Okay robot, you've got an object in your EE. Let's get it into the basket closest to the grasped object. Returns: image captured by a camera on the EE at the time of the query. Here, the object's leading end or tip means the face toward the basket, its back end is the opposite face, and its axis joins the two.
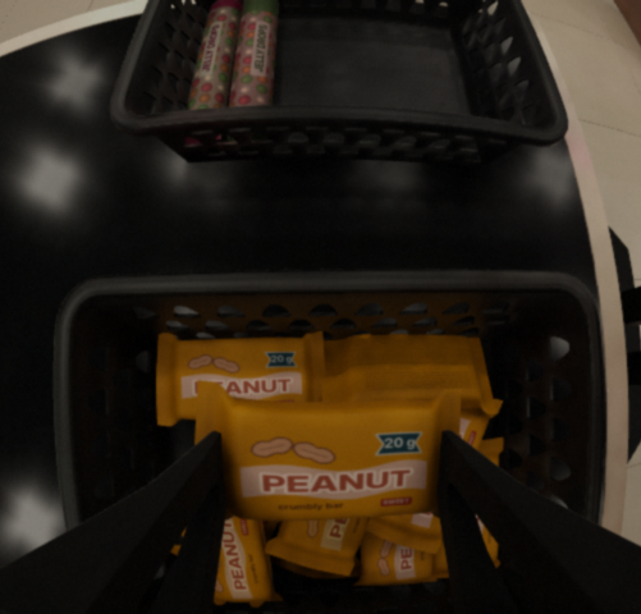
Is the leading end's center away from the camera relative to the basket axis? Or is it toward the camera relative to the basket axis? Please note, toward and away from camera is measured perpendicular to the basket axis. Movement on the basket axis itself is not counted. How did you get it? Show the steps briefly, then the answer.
Leading end at [331, 453], basket at [343, 515]
Gap along the axis ≈ 6.2 mm
Pushed straight in, it lands at [330, 449]
Its miss has a component of 67.5 px toward the camera
Scale that way ≈ 3.05 px/mm
Offset = 67.5 / 3.05 = 22.1 mm
Answer: Toward

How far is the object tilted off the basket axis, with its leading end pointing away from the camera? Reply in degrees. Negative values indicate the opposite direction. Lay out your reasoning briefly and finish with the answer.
If it were straight, the object would be seen about 12° from end-on
It's seen about 25° from end-on
Its back end leans 25 - 12 = 13° away from the camera, so its leading end points toward the camera
Answer: -13

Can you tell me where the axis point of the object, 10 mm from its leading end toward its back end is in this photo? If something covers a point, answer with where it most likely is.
[333, 469]

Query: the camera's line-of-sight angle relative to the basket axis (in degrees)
21 deg

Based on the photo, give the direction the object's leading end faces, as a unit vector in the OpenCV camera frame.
[-0.07, -0.07, 0.99]

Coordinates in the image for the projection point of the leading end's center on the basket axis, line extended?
[345, 522]

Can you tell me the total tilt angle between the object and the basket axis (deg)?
13 deg
